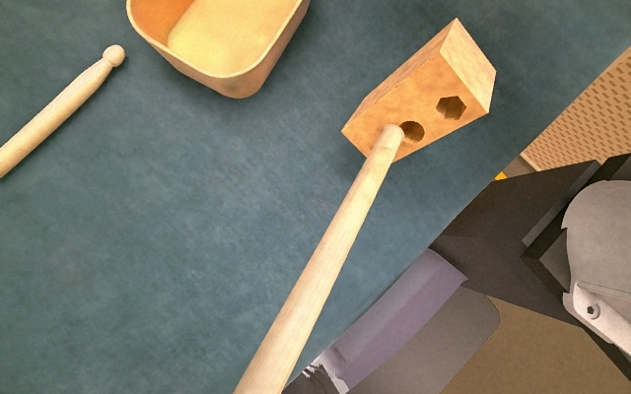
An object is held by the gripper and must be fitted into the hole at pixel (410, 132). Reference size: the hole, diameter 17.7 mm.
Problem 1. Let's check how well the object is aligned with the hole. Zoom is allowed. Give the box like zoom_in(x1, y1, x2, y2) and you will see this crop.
zoom_in(340, 90, 460, 210)
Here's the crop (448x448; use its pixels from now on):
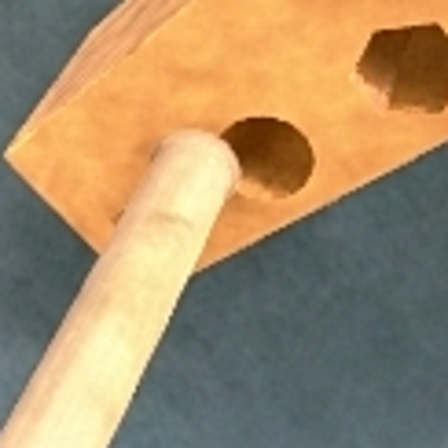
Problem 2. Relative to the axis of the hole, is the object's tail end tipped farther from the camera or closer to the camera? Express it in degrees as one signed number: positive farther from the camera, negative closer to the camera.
0
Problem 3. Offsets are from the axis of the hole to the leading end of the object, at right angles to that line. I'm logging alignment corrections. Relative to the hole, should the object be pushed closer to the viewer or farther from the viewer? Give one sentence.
It should be pushed closer to the viewer.
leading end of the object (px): (193, 169)
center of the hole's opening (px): (263, 159)
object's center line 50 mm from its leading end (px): (100, 348)
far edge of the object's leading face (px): (178, 202)
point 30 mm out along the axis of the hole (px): (215, 262)
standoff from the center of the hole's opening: 1.8 mm
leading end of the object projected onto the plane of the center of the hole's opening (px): (196, 163)
